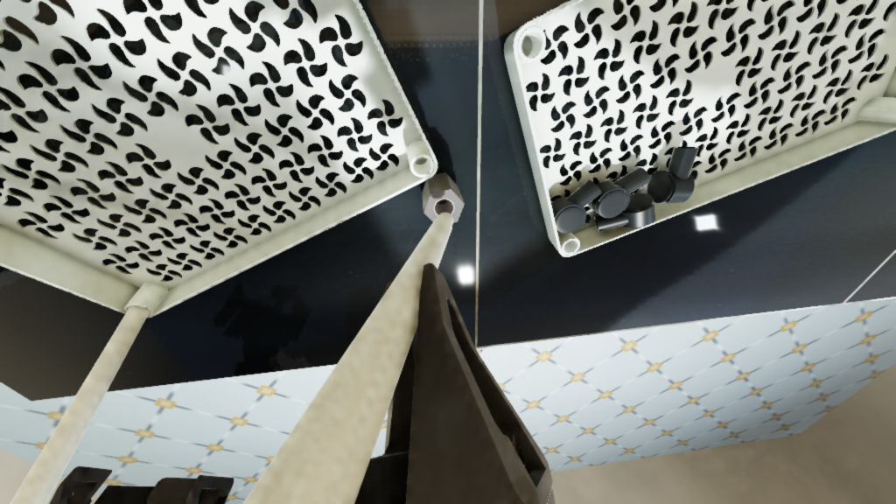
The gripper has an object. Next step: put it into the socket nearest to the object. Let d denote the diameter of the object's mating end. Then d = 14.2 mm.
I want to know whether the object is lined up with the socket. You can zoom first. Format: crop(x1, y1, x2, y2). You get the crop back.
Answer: crop(400, 180, 500, 280)
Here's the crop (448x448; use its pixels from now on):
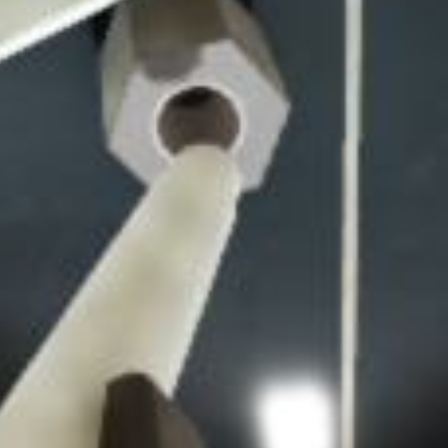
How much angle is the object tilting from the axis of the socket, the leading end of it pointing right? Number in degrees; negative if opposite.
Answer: 10
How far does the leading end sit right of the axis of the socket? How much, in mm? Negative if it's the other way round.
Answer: -1.0
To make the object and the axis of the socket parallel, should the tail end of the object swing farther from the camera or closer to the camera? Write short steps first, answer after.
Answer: Leading end at [205, 178]
50 mm back along its center line: [160, 267]
If it were straight, that would be at [240, 333]
The difference has a component of 73.9 px closer to the camera
At about 6.2 px/mm, that's 73.9 / 6.2 = 11.9 mm
Its tail end leans asin(11.9 / 50) = 14° that way, so its leading end points farther from the camera
=> farther
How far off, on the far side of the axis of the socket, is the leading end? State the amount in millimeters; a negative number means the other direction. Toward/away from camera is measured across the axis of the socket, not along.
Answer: 1.9
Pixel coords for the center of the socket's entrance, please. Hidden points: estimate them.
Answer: [198, 126]
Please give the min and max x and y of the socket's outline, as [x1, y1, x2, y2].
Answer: [156, 86, 240, 164]
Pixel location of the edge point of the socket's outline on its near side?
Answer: [189, 87]
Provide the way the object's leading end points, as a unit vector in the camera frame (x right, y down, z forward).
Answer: [0.11, -0.35, 0.93]
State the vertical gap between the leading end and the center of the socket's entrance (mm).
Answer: 18.3
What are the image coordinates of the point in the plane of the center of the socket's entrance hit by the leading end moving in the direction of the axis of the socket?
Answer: [195, 136]
